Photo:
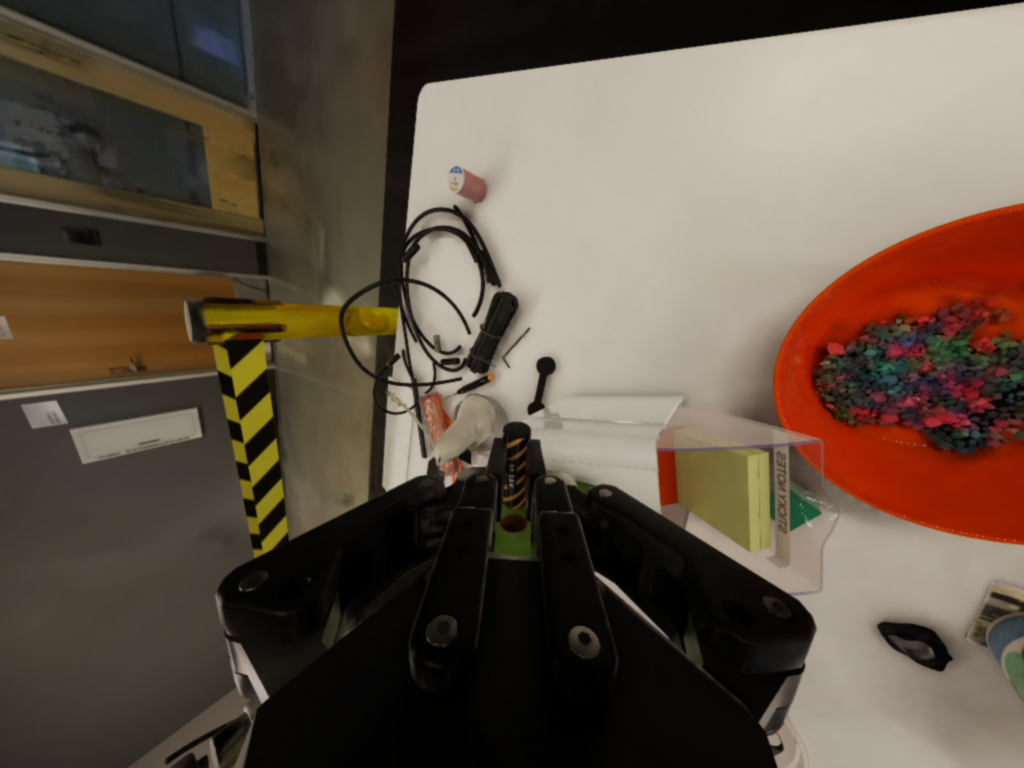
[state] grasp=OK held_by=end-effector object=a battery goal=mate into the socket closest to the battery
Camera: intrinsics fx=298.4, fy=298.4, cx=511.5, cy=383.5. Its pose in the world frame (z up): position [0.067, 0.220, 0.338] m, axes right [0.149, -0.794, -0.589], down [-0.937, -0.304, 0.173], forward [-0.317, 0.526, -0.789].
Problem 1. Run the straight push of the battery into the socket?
No. Swing the battery's tail end 13° to the far side, pivoting on its leading end. Move the battery 4.1 mm to the far side. Then guide it straight in.
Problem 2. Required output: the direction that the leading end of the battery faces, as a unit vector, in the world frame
[-0.98, -0.02, -0.18]
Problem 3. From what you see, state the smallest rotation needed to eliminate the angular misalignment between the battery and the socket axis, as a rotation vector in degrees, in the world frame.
[-2, 10, 7]
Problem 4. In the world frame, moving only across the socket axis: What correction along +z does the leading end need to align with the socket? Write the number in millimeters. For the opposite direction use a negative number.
-3.3
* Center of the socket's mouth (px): [513, 523]
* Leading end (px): [514, 501]
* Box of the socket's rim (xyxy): [500, 514, 526, 532]
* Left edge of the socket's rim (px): [500, 522]
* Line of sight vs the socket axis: 52°
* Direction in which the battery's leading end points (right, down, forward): [-0.02, 0.90, 0.44]
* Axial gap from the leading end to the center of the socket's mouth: 17.9 mm
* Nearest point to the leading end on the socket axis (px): [514, 496]
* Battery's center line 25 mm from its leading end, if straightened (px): [515, 461]
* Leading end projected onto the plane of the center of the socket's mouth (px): [513, 527]
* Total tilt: 13°
